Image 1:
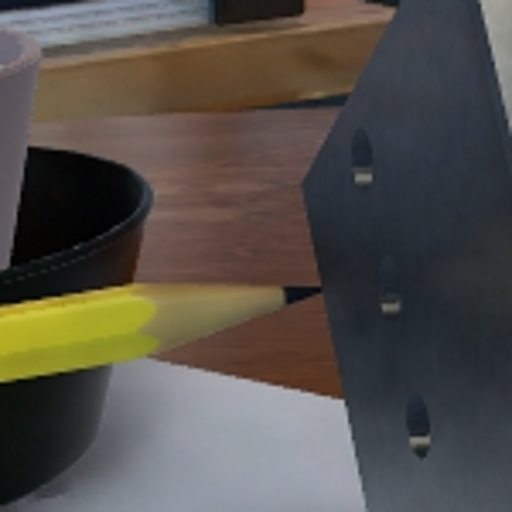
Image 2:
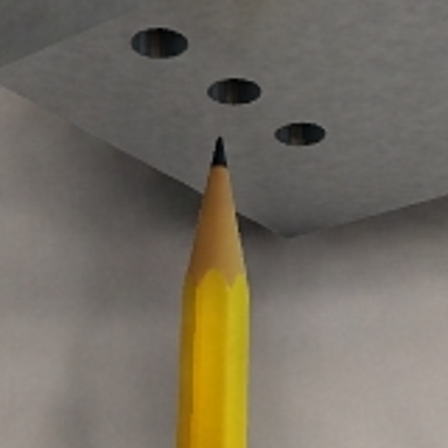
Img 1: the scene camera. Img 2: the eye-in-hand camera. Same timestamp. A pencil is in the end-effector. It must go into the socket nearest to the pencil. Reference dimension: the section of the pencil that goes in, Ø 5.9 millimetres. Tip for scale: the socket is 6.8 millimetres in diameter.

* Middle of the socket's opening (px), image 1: [389, 289]
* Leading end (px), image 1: [324, 289]
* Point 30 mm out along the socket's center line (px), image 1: [99, 319]
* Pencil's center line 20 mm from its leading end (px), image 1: [131, 321]
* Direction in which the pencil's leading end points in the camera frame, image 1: [0.98, -0.17, 0.06]
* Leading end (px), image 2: [219, 136]
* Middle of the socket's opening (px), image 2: [234, 92]
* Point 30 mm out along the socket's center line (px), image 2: [233, 322]
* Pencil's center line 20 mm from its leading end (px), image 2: [215, 295]
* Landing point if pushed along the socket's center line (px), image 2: [220, 91]
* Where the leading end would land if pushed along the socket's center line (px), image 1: [383, 283]
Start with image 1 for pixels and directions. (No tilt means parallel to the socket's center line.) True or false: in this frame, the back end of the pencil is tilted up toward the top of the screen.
False
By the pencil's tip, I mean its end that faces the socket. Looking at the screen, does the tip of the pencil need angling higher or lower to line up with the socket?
Lower
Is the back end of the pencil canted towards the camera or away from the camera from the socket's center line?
Away
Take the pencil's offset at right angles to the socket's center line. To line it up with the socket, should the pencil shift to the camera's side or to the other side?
the camera's side
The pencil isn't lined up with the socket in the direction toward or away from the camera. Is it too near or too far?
Too far
